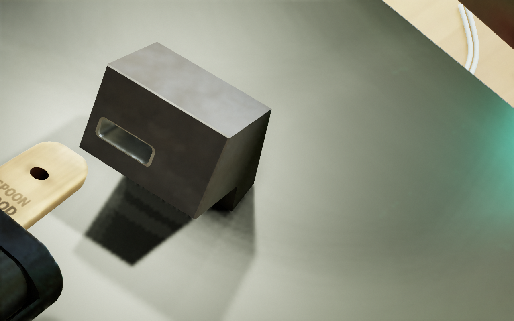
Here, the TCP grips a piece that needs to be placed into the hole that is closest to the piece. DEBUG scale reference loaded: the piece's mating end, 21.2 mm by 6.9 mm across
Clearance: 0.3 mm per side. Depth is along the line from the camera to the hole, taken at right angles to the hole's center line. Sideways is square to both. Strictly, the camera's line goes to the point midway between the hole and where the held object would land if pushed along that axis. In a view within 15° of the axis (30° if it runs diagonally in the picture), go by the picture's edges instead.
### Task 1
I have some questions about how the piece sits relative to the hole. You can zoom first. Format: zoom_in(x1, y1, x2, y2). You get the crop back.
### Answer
zoom_in(0, 40, 240, 280)
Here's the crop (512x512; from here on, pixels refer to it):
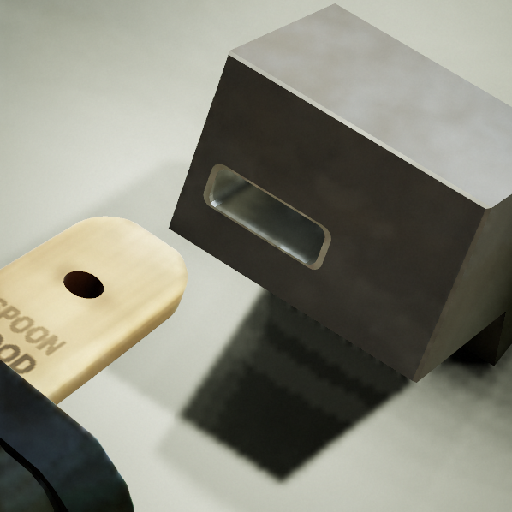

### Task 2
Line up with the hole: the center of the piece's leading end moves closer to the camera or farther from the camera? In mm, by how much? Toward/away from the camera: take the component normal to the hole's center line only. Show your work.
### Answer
Leading end at (153, 249), hole at (266, 216)
Gap along the axis ≈ 20.4 mm
Pushed straight in, it lands at (222, 210)
Its miss has a component of 34.9 px farther from the camera
Scale that way ≈ 4.84 px/mm
Offset = 34.9 / 4.84 = 7.2 mm
=> 7.2 mm closer

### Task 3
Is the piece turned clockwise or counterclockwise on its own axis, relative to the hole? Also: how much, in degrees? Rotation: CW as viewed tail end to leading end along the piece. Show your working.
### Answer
Across its leading end, its midline runs from (123, 228) to (184, 270)
Matched to the hole, that would run from (122, 230) to (185, 268)
So it's rolled about 3° clockwise
=> 3° clockwise

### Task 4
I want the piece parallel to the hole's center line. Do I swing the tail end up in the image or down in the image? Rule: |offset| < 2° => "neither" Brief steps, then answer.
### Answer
Leading end at (153, 249)
30 mm back along its center line: (38, 327)
If it were straight, that would be at (38, 314)
The difference has a component of 11.3 px down in the image
At about 6.85 px/mm, that's 11.3 / 6.85 = 1.6 mm
Its tail end leans asin(1.6 / 30) = 3° that way, so its leading end points up in the image
=> up

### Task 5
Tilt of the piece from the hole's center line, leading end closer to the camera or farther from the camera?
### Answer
closer

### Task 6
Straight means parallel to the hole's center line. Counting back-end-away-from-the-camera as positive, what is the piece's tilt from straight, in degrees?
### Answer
2 degrees
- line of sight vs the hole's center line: 37°
